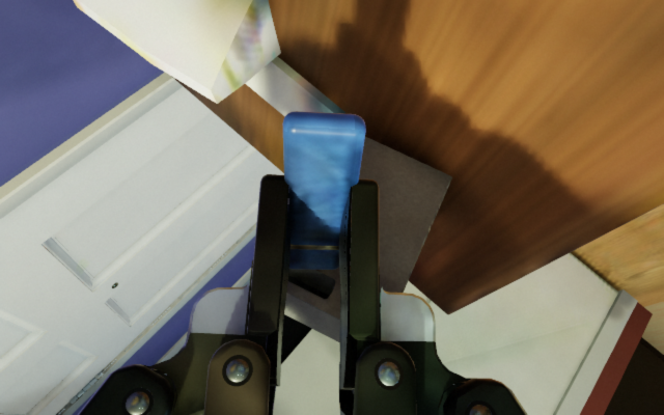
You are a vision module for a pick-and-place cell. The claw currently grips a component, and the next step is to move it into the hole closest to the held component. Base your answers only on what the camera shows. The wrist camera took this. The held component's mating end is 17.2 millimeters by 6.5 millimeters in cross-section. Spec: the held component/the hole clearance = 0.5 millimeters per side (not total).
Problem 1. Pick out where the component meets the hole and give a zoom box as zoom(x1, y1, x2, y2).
zoom(140, 90, 400, 350)
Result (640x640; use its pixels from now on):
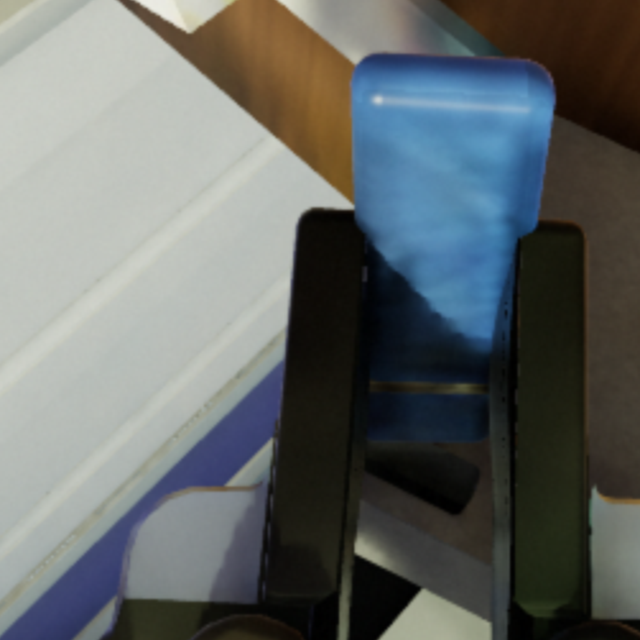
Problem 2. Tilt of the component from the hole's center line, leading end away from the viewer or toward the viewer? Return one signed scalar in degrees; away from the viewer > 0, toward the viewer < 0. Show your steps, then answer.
Leading end at [422, 428]
50 mm back along its center line: [458, 132]
If it were straight, that would be at [465, 216]
The difference has a component of 85.7 px away from the viewer
At about 9.89 px/mm, that's 85.7 / 9.89 = 8.7 mm
Its tail end leans asin(8.7 / 50) = 10° that way, so its leading end points toward the viewer
Answer: -10
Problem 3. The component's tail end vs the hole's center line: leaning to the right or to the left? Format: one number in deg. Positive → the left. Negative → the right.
2
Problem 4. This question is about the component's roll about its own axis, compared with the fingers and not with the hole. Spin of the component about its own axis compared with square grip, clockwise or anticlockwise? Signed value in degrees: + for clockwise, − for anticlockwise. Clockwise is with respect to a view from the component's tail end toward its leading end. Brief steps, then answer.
Across its leading end, its midline runs from [353, 427] to [490, 429]
Square in the fingers, that would run from [353, 423] to [490, 432]
So it's rolled about 4° anticlockwise
Answer: -4
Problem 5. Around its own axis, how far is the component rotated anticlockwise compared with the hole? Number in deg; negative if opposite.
27
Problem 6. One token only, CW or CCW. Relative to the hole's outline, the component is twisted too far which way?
CCW
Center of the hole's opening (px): [411, 463]
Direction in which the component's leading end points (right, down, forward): [-0.10, 0.61, 0.79]
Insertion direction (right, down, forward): [-0.11, 0.45, 0.88]
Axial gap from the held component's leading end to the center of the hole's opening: 13.6 mm
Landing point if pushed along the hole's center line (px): [414, 465]
